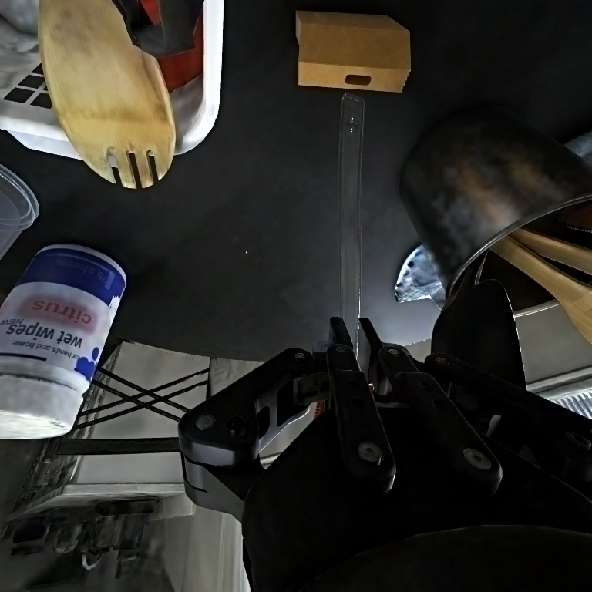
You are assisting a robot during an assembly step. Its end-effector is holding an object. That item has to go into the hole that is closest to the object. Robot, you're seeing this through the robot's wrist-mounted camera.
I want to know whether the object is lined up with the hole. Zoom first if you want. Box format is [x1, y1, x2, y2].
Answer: [290, 20, 430, 160]
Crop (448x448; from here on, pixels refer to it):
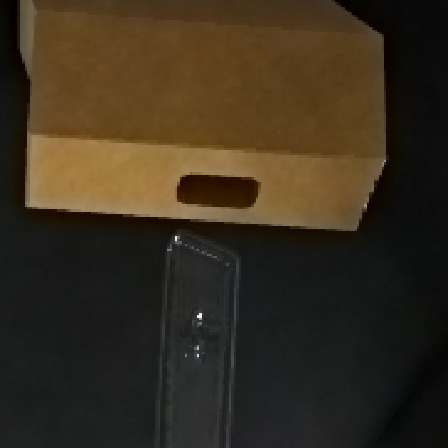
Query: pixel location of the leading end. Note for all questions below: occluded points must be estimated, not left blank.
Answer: (204, 245)
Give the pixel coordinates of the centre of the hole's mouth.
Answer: (217, 191)
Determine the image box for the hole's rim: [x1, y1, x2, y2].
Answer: [176, 173, 259, 208]
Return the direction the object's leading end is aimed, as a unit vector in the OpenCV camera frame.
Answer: [0.06, -0.99, 0.12]
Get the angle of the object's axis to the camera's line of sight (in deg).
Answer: 48 degrees
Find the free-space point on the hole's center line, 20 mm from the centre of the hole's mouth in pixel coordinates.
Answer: (216, 272)
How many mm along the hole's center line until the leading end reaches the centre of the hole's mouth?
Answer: 12.9 mm
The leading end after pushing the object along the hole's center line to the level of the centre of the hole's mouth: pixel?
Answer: (205, 194)
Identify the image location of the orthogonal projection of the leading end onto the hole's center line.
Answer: (216, 243)
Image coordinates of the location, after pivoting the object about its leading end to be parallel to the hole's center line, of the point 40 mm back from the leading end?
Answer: (200, 416)
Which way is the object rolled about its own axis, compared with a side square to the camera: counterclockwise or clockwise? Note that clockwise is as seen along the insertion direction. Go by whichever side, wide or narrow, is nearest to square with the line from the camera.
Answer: clockwise
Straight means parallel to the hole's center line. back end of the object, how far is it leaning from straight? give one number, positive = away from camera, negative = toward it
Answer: +5°
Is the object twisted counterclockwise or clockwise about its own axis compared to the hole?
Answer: clockwise
